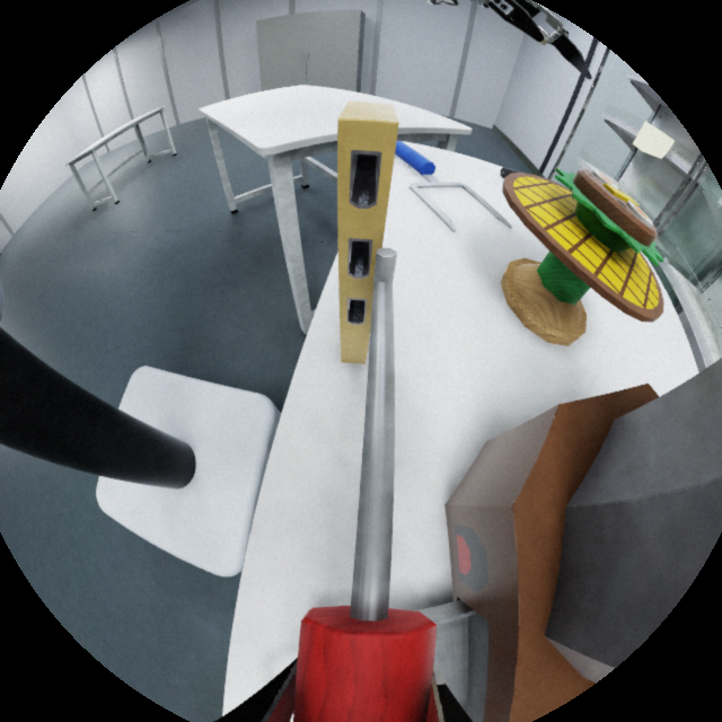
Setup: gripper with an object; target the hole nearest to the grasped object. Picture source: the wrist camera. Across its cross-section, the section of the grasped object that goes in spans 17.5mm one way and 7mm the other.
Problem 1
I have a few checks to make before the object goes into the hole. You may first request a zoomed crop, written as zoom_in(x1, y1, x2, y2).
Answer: zoom_in(190, 170, 460, 440)
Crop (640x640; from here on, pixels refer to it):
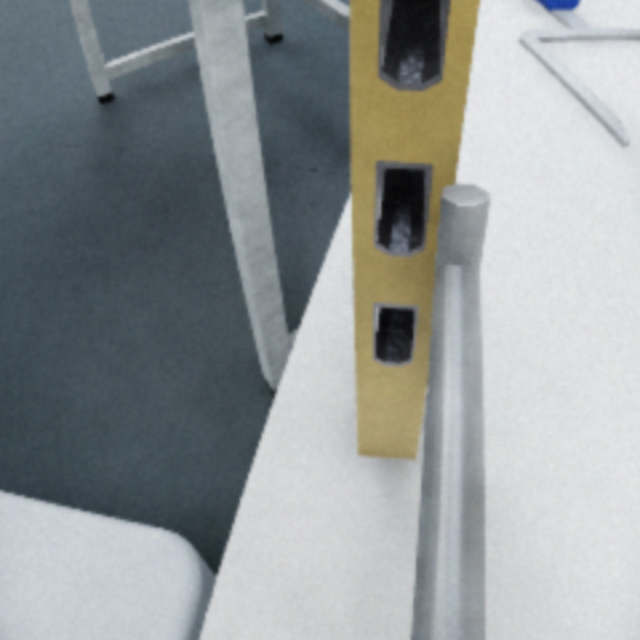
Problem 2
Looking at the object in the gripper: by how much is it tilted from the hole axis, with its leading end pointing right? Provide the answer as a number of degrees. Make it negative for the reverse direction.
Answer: 1.2
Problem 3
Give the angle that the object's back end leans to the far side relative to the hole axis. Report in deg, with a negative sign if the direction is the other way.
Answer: -12.2
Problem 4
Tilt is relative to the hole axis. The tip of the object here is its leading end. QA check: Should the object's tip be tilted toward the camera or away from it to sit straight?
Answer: The tip should be tilted 12.2° toward the camera.
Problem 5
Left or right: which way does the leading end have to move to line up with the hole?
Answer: left
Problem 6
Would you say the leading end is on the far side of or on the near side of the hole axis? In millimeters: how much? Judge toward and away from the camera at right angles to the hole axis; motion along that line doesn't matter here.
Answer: 0.6 mm to the near side
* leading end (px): [460, 231]
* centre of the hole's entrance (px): [401, 212]
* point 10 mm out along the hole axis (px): [398, 255]
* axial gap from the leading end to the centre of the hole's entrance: 4.7 mm
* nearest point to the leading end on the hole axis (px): [400, 231]
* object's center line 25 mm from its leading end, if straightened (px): [461, 359]
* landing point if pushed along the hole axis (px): [460, 211]
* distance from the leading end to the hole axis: 9.5 mm
